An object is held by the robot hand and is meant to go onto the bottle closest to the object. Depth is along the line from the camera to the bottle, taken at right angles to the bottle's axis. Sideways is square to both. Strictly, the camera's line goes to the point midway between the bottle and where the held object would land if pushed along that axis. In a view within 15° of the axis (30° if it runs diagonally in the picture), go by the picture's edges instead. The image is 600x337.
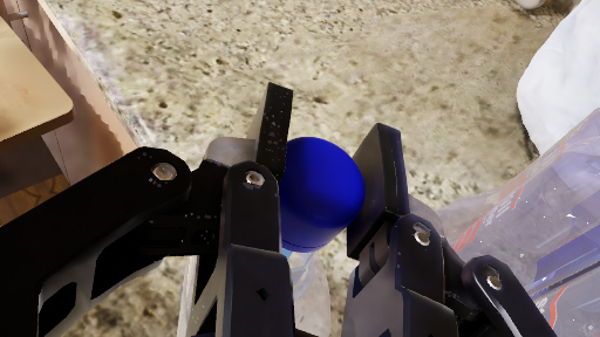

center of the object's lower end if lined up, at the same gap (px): [302, 208]
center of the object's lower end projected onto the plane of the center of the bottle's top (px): [278, 243]
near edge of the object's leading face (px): [276, 245]
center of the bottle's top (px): [284, 242]
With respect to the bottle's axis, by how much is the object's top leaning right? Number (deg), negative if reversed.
7
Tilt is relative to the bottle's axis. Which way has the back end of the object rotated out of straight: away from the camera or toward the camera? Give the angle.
Away from the camera, 4°
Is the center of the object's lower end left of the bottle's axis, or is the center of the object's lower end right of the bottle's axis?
left
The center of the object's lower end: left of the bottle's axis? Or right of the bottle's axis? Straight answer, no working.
left
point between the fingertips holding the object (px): [320, 131]
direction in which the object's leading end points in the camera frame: [-0.38, 0.53, 0.76]
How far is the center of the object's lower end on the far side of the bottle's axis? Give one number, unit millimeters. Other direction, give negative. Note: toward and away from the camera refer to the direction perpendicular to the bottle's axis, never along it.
-1.4
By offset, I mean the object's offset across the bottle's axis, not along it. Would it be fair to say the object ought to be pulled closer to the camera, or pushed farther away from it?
pushed
